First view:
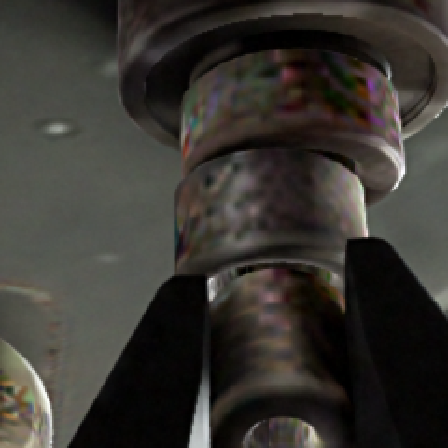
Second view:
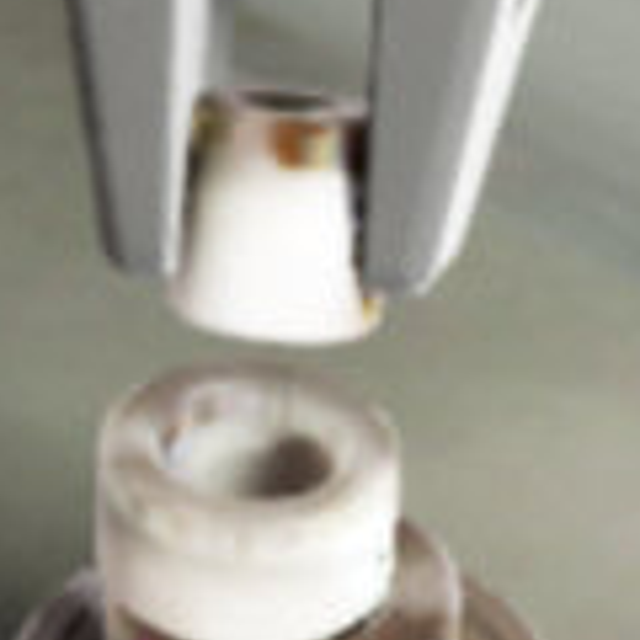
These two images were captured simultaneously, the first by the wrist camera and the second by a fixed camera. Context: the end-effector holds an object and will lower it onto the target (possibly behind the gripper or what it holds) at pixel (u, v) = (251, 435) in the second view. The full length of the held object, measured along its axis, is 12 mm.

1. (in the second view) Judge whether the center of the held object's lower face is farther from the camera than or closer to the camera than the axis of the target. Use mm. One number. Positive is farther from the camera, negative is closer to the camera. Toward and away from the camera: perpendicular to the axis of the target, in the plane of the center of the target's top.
4.7

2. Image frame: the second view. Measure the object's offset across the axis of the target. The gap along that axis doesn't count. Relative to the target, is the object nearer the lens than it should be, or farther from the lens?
Farther

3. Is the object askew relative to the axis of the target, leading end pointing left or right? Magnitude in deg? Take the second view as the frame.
3 degrees left

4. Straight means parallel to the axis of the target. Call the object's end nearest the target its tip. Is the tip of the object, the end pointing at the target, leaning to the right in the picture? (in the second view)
No

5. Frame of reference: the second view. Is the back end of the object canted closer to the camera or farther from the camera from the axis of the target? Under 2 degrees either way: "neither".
farther

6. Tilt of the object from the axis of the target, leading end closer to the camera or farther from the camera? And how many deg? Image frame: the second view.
25 degrees closer
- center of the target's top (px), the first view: [273, 290]
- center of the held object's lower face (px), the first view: [277, 317]
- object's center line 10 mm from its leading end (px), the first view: [283, 420]
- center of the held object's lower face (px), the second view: [271, 324]
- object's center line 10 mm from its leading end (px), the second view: [290, 140]
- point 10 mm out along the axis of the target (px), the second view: [259, 282]
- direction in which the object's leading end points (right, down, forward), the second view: [-0.11, 0.98, 0.16]
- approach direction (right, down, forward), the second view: [-0.09, 0.82, 0.56]
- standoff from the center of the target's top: 4.0 mm
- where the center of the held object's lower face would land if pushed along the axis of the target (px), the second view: [268, 385]
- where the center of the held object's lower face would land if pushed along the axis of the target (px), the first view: [274, 267]

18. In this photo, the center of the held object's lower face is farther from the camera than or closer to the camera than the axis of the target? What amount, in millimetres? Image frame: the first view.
4.7 mm closer
